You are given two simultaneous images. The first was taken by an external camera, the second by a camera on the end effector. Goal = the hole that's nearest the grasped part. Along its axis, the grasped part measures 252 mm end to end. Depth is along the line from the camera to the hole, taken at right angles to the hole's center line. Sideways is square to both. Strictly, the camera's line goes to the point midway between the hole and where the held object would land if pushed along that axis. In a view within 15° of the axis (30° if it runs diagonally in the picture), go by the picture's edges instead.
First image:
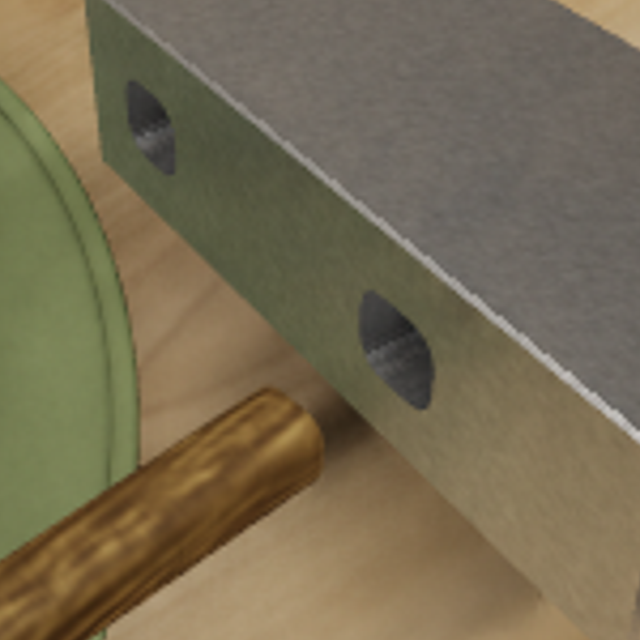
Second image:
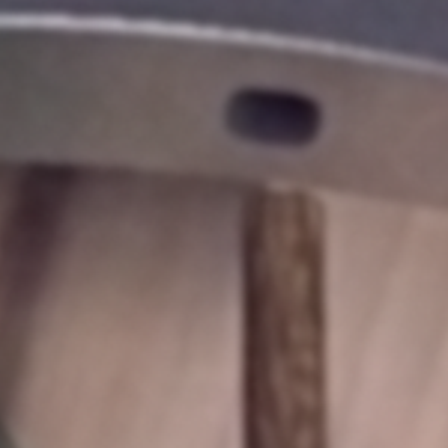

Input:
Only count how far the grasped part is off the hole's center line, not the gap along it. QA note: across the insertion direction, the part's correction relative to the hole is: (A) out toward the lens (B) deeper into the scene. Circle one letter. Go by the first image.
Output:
B

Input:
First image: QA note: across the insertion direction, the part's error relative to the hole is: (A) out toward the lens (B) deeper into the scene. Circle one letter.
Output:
A

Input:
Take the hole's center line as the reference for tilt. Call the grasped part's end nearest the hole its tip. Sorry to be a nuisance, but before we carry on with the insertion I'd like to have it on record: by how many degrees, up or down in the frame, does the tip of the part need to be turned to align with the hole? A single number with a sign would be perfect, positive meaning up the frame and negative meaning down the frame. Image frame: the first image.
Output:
-5°

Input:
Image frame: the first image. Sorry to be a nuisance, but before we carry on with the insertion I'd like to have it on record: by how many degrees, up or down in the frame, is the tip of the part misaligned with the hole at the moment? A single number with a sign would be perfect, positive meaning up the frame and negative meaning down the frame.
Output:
+5°

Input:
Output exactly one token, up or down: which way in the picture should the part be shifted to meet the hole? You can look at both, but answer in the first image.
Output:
up

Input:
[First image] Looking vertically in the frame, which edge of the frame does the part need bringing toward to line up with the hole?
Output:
The top edge

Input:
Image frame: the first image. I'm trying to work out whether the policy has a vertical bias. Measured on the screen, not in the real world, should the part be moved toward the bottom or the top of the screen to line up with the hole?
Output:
Top

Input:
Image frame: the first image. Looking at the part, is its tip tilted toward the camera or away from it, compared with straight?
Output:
away
